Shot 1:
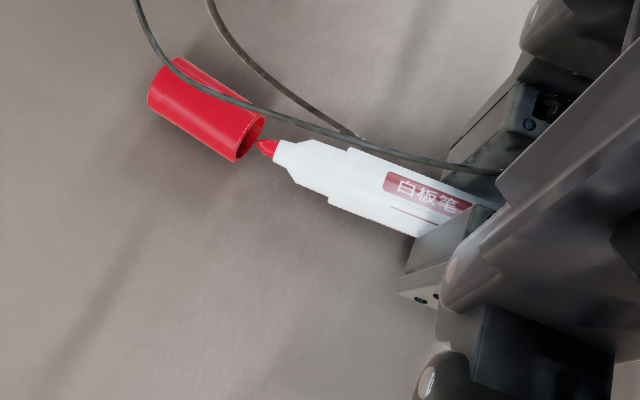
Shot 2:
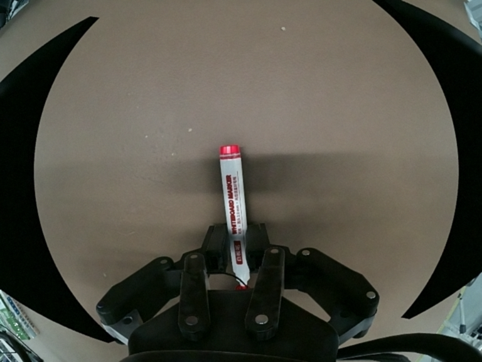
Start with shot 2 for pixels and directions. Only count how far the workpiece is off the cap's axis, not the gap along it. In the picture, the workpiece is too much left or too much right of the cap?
Too much right

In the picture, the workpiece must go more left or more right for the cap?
More left

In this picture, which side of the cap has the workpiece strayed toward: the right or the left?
It has strayed toward the right.

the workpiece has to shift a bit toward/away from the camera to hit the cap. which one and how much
away, 1.7 mm

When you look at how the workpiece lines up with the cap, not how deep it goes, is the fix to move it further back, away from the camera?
Yes

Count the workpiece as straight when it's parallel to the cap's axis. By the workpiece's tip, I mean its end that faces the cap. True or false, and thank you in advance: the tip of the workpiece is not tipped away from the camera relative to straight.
False

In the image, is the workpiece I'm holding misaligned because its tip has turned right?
Yes

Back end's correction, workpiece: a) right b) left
a

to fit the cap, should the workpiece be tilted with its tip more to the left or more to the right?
left
